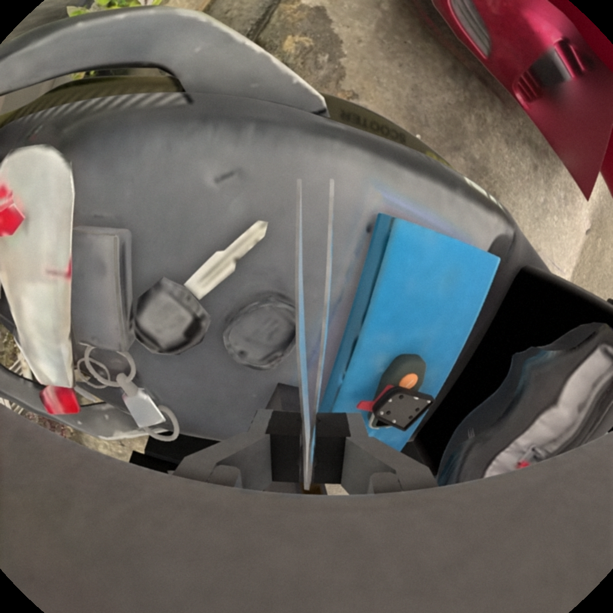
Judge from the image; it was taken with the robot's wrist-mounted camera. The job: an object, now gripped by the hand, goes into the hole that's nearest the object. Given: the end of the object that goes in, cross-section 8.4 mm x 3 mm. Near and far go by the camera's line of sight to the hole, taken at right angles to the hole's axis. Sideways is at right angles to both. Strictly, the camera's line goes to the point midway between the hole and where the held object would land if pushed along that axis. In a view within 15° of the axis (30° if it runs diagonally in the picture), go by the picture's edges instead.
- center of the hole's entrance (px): x=313, y=498
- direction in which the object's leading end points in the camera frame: [-0.01, 0.95, 0.31]
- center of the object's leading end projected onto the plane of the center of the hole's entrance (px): x=298, y=495
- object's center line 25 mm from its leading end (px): x=309, y=445
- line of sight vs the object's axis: 35.1 deg

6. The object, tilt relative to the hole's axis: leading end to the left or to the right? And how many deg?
20.3 deg right
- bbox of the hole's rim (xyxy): [302, 485, 325, 512]
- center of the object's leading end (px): x=307, y=485

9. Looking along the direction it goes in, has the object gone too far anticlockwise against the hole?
No

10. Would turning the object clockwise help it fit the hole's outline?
No.

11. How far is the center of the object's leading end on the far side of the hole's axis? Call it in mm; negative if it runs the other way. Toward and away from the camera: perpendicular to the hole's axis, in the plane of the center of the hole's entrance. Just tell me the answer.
-4.3
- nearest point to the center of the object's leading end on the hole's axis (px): x=324, y=488
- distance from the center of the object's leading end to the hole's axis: 7.3 mm
